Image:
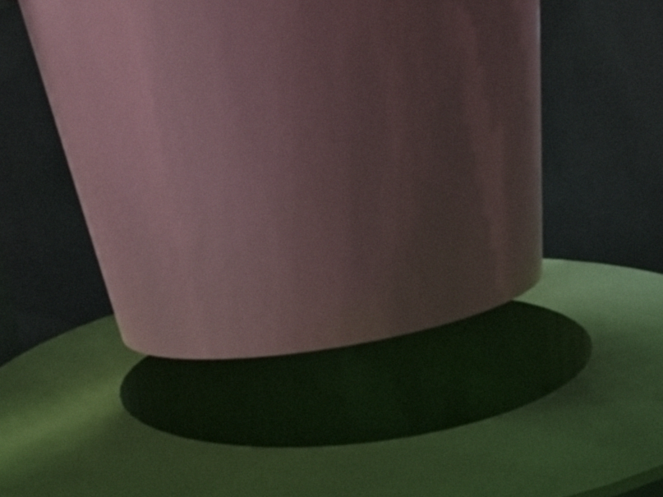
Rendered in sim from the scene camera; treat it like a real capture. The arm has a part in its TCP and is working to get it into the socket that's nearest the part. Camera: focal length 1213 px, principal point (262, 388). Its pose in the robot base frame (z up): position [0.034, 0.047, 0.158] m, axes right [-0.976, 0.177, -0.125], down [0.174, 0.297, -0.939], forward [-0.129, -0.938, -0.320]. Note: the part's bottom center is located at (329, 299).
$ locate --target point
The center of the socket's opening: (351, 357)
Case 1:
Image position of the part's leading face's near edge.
(332, 348)
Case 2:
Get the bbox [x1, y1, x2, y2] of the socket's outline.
[119, 293, 590, 447]
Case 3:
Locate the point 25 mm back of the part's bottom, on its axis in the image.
(290, 56)
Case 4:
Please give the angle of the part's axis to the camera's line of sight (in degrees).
79°
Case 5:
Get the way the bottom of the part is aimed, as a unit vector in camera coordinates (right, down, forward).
[0.17, 0.95, 0.26]
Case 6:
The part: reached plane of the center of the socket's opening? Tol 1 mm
no
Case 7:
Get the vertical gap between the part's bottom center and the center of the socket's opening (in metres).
0.007 m
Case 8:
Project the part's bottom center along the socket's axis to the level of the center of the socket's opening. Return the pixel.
(336, 362)
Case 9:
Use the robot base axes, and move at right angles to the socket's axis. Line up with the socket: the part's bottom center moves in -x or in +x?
-x
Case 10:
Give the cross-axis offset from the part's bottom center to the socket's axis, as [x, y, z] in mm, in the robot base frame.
[-1.9, -1.0, 0.0]
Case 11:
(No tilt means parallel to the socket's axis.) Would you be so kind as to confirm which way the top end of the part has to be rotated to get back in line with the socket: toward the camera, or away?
Toward
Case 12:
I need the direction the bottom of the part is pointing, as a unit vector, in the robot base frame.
[-0.03, 0.07, -1.00]
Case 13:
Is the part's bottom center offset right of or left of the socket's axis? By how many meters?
left, 0.002 m
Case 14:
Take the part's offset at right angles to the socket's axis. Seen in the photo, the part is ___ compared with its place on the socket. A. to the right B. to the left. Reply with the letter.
B
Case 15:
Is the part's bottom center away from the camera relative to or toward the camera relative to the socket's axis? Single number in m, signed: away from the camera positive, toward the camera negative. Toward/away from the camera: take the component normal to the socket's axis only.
-0.001
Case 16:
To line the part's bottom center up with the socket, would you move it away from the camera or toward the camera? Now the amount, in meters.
away, 0.001 m
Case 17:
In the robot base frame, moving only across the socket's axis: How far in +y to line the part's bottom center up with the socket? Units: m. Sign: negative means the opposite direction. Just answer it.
-0.001
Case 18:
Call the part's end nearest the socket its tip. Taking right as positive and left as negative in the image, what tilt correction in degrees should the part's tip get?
-3°
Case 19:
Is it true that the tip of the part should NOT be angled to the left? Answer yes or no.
no
